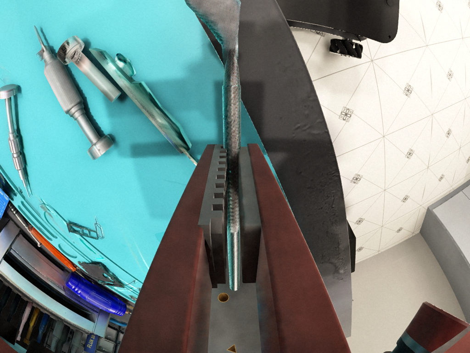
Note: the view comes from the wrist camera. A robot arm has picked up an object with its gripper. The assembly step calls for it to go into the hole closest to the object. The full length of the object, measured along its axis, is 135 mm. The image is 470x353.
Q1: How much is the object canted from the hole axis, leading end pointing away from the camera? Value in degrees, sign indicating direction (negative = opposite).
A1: -7
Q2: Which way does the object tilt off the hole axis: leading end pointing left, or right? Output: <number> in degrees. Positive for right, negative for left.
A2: -1
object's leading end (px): (234,287)
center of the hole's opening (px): (223,297)
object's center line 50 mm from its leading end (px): (233,220)
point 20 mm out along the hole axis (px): (221,284)
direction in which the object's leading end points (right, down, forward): [0.01, 0.88, 0.47]
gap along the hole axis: 15.3 mm
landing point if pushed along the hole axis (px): (235,297)
